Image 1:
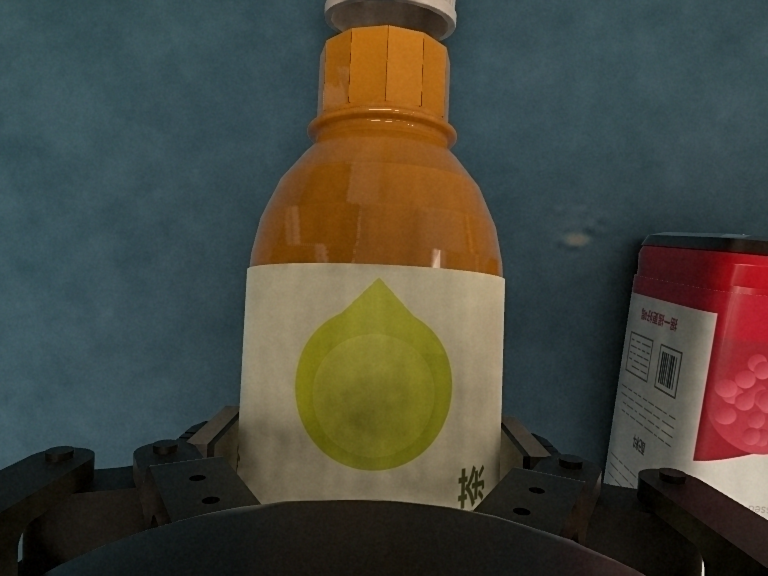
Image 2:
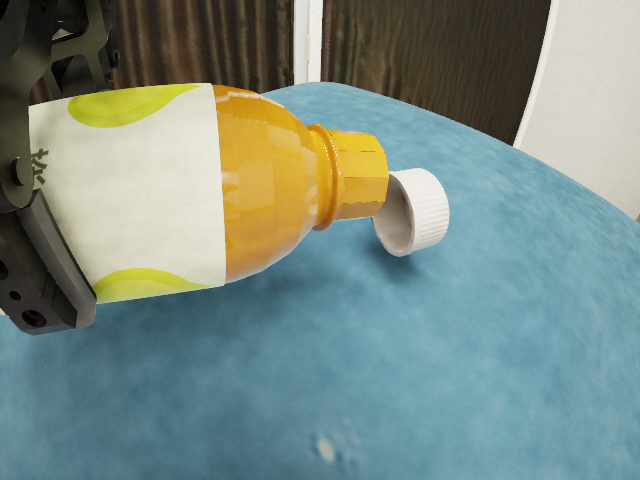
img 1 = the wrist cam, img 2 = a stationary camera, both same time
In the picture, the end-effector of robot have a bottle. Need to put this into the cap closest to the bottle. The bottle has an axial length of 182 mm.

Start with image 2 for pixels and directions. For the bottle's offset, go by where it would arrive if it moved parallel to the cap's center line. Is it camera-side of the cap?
Yes.

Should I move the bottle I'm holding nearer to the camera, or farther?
I should move it farther.

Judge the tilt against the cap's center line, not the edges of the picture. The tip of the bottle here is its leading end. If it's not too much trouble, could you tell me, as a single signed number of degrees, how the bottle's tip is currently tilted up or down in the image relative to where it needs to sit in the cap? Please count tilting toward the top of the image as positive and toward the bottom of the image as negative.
-6°

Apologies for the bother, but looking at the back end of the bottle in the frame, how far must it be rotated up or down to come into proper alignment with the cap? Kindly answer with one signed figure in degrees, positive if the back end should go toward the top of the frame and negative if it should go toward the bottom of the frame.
-6°

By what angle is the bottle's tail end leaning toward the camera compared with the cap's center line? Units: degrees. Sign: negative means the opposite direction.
8

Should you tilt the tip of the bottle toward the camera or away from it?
toward

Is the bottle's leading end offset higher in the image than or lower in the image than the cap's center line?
higher

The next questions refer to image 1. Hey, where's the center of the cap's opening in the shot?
(389, 24)

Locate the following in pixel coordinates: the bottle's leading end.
(385, 60)

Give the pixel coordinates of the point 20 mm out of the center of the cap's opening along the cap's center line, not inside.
(385, 90)

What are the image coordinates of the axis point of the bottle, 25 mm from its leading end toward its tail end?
(381, 149)

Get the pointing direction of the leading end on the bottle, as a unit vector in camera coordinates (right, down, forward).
[0.04, -1.00, 0.06]

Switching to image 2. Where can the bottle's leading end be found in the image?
(361, 175)

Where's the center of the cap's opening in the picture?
(389, 215)

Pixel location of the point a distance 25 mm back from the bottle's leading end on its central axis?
(304, 177)

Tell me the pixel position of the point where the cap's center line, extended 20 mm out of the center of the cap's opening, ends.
(351, 223)

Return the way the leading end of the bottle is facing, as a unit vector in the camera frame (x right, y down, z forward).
[0.90, -0.12, 0.41]

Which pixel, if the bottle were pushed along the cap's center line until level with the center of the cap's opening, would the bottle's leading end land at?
(398, 169)
